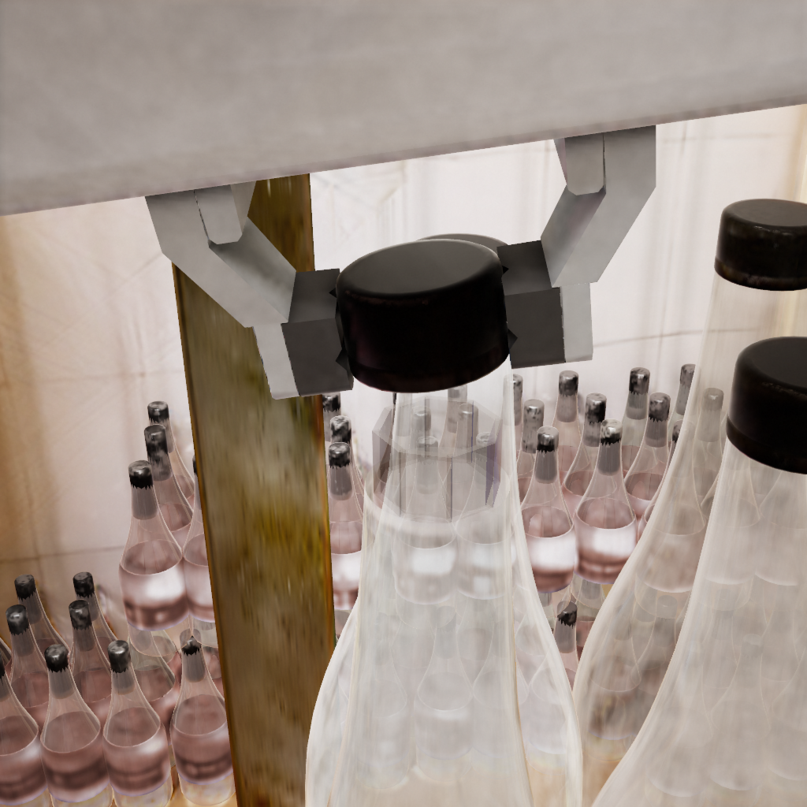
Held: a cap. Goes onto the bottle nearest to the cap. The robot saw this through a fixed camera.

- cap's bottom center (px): [429, 355]
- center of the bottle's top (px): [438, 424]
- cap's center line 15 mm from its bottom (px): [418, 279]
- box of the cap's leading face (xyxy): [349, 321, 511, 393]
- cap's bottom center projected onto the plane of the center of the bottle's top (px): [429, 413]
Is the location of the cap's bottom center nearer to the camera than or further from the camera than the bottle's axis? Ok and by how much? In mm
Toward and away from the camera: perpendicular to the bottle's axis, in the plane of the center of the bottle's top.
further, 4.5 mm
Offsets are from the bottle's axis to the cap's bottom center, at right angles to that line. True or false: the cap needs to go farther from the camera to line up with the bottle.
False
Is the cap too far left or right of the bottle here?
left
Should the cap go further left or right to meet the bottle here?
right
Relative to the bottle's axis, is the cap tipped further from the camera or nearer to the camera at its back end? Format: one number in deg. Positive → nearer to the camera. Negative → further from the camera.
0
